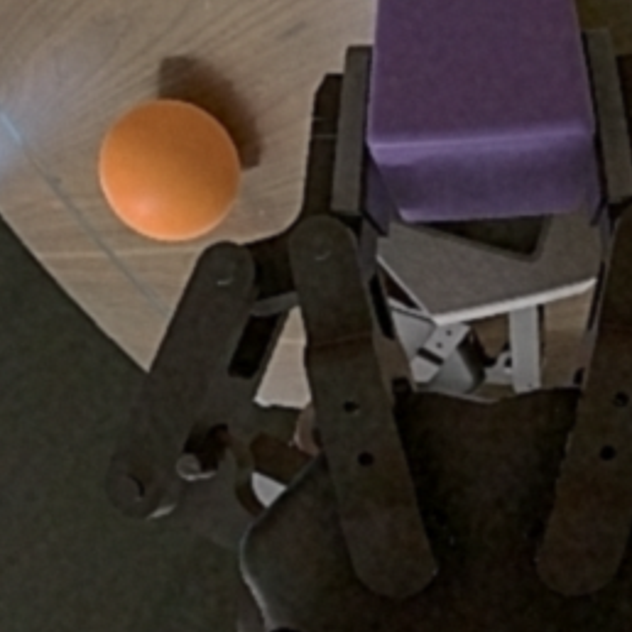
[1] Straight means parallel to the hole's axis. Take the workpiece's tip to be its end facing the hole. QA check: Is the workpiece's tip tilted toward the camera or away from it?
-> The tip is tilted 7° toward the camera.
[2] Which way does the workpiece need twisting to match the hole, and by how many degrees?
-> Clockwise, 20°
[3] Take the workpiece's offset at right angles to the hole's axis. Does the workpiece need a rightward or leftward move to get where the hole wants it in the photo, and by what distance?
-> Leftward, 1.7 mm
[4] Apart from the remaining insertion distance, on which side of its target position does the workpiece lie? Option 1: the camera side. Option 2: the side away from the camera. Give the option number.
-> 1
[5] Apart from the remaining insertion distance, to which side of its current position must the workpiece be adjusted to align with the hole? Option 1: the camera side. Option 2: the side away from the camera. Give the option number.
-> 2
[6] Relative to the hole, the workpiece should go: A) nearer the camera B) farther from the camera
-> B
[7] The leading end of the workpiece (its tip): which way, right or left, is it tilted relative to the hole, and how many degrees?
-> Right, 2°
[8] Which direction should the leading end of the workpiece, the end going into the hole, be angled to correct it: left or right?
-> left
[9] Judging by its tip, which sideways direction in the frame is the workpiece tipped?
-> Right
